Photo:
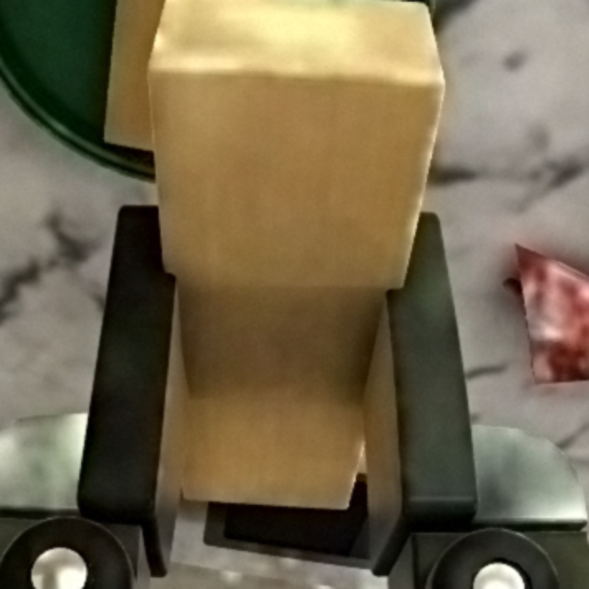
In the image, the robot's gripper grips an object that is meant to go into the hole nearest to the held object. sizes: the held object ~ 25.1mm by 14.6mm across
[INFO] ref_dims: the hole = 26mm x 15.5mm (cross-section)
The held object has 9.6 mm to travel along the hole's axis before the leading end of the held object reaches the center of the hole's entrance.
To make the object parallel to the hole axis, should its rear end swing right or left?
Right
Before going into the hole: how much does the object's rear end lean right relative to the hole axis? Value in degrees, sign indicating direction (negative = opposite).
-5
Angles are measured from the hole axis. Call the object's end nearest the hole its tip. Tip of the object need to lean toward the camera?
Yes
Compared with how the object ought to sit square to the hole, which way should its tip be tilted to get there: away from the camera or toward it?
Toward it
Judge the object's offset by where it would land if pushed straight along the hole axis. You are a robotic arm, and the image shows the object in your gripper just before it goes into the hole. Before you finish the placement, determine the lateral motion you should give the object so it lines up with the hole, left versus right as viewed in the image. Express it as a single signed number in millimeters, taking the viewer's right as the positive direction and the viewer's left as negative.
+8 mm
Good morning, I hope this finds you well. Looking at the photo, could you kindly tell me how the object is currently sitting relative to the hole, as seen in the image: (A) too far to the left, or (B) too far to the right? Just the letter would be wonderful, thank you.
A
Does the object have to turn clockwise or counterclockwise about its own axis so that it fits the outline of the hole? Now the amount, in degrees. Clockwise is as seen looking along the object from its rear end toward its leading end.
Clockwise, 2°
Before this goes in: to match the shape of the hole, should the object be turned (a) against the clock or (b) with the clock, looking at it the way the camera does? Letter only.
b
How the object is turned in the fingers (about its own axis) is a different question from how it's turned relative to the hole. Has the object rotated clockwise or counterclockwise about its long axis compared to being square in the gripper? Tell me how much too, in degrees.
Clockwise, 2°
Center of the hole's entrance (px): (305,510)
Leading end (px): (267,465)
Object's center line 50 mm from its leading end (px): (285,232)
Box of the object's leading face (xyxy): [182, 420, 347, 511]
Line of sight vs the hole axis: 36°
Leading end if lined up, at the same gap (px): (318,477)
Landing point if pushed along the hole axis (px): (258,499)
